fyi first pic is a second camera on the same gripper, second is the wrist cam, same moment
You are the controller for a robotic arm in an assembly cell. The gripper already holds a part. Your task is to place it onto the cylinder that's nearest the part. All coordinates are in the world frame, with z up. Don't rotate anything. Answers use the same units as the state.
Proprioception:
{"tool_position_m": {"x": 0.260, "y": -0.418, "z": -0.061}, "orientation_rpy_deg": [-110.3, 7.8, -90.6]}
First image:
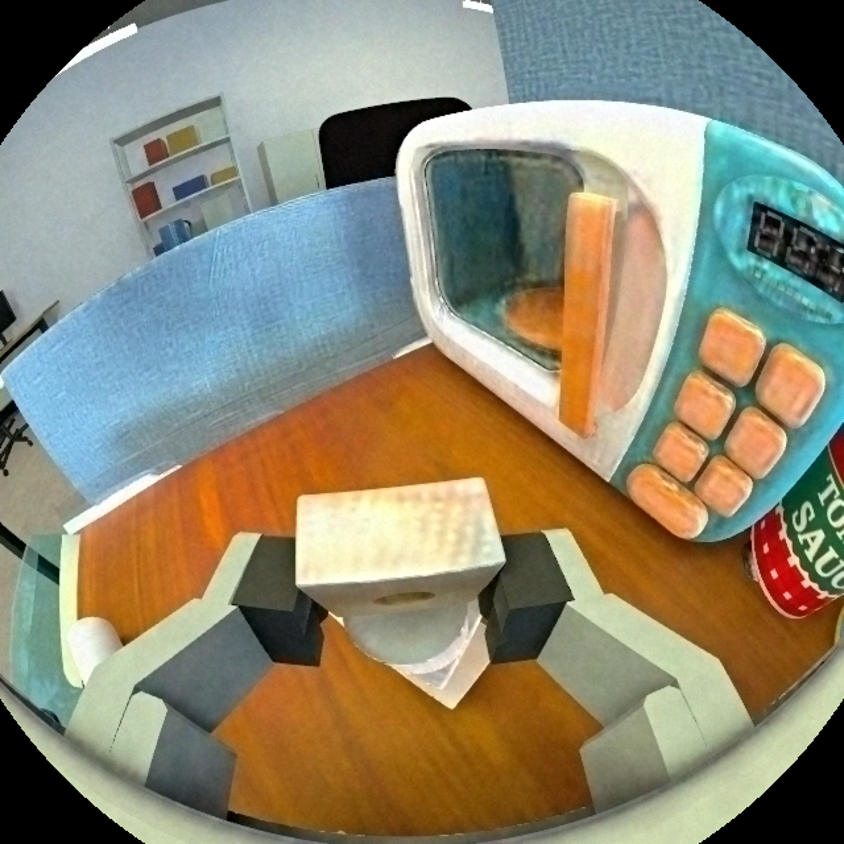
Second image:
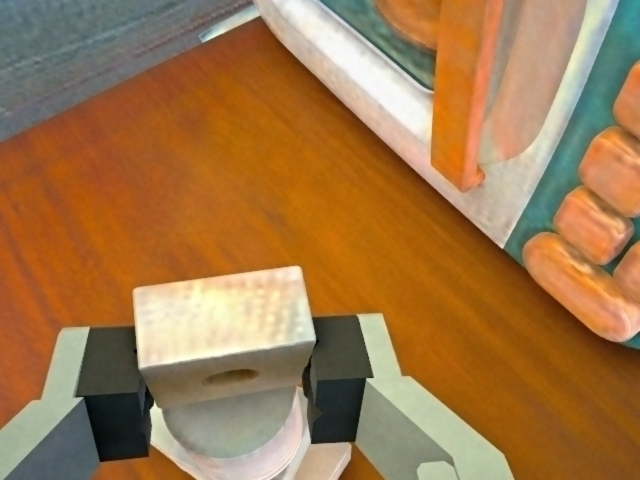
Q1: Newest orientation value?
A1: [-110.3, 7.8, -90.6]
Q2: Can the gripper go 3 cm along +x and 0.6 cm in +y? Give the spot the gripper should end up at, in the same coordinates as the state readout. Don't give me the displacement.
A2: {"x": 0.290, "y": -0.412, "z": -0.061}
